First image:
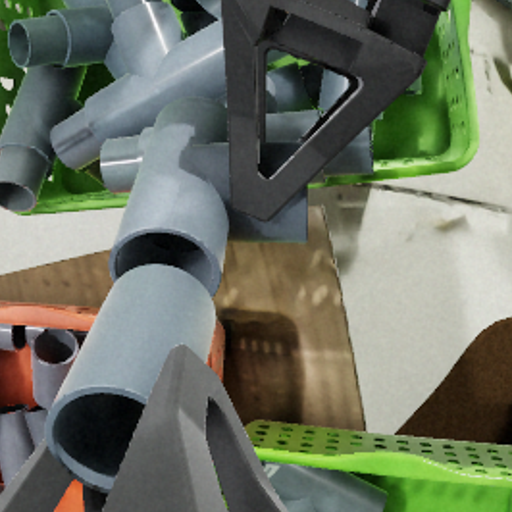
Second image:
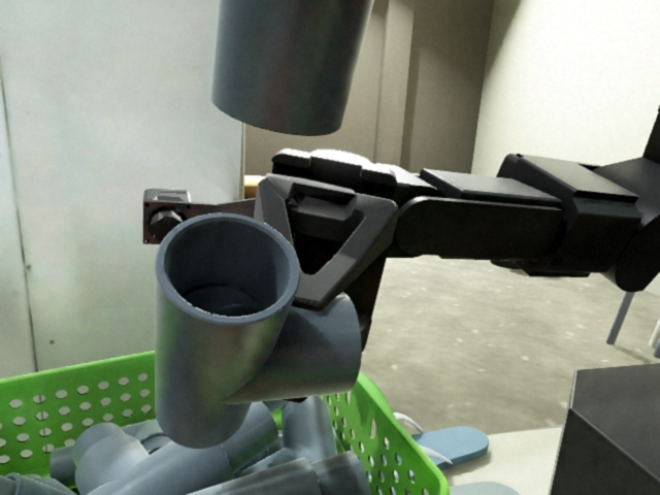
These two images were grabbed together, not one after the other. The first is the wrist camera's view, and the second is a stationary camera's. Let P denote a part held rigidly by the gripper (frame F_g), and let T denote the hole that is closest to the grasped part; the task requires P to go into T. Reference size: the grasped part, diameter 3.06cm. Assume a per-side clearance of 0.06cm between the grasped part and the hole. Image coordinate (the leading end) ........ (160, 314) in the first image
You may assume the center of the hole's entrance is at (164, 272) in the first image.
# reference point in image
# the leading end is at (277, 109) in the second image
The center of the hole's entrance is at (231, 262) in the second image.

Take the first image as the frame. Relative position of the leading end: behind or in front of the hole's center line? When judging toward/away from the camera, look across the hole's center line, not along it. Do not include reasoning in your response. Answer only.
in front
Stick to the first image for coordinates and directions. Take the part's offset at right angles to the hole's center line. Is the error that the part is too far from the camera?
No
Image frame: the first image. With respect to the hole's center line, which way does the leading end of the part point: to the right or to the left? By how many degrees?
4° right
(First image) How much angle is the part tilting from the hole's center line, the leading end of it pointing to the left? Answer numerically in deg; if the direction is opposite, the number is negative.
-4
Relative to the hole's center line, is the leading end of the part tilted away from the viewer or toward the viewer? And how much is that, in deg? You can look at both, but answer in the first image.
14° away
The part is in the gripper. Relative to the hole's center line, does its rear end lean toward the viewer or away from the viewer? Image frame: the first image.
toward
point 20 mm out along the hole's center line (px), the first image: (154, 314)
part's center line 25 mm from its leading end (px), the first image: (142, 363)
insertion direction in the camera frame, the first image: [0.19, -0.73, 0.66]
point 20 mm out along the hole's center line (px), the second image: (242, 209)
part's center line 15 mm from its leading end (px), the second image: (289, 41)
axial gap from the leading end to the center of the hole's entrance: 37 mm
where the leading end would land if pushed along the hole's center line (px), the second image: (252, 219)
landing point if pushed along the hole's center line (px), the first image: (179, 232)
